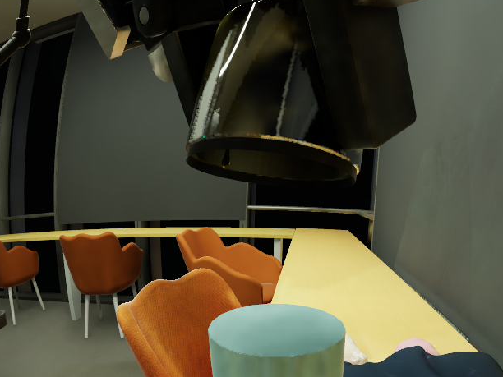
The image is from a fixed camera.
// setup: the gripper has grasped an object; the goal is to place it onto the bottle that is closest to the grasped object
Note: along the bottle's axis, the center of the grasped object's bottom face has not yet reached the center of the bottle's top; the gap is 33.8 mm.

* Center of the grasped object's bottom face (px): (270, 174)
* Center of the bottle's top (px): (277, 324)
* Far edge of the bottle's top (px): (276, 303)
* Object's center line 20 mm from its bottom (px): (286, 88)
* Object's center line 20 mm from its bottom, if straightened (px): (277, 84)
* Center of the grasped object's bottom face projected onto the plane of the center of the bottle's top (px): (267, 325)
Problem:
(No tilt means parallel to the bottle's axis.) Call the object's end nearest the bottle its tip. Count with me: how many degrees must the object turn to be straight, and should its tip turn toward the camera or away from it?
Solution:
6.6 degrees, away from the camera.
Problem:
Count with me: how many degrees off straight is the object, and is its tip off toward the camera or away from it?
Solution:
6.6 degrees, toward the camera.
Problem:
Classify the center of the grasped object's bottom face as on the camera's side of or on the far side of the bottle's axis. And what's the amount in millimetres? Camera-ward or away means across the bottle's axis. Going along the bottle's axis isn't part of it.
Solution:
1 mm to the camera's side
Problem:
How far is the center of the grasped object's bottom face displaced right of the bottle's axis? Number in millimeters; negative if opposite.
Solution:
-2
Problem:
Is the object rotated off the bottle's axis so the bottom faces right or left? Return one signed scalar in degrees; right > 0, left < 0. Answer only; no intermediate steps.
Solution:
-5.7
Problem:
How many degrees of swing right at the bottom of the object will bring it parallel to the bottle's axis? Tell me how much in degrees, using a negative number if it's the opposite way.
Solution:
5.7
